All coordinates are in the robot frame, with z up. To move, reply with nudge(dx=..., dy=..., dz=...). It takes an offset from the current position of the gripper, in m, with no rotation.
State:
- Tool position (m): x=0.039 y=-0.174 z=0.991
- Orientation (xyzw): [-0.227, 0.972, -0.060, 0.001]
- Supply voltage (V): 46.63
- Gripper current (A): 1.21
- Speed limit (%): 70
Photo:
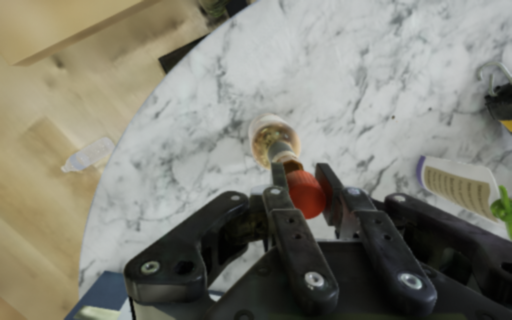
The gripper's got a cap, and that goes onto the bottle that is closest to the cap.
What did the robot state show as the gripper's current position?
x=0.039 y=-0.174 z=0.991
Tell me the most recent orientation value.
[-0.227, 0.972, -0.060, 0.001]
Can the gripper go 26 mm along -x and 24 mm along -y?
nudge(dx=-0.026, dy=-0.024, dz=0.000)
